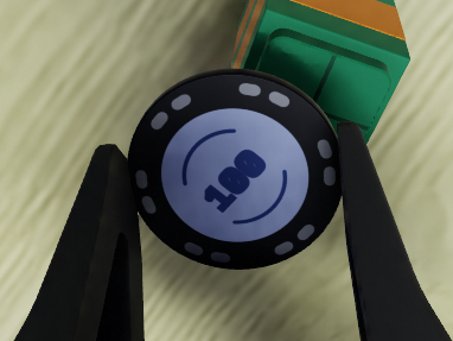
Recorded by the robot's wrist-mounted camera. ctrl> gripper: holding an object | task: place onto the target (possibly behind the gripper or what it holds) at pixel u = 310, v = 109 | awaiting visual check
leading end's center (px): [235, 170]
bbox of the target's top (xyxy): [229, 32, 397, 178]
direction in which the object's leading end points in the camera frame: [0.09, -0.40, 0.91]
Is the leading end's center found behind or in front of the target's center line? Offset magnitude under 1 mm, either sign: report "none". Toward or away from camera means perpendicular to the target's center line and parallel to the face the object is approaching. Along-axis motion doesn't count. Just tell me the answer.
behind
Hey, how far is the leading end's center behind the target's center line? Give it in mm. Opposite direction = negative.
2.2
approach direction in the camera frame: [0.10, -0.51, 0.85]
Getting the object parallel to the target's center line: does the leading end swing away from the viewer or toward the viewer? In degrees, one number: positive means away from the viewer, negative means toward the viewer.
-8
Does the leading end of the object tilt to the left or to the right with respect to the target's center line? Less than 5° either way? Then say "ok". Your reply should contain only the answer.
ok
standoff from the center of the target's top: 21.7 mm
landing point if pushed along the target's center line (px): [243, 114]
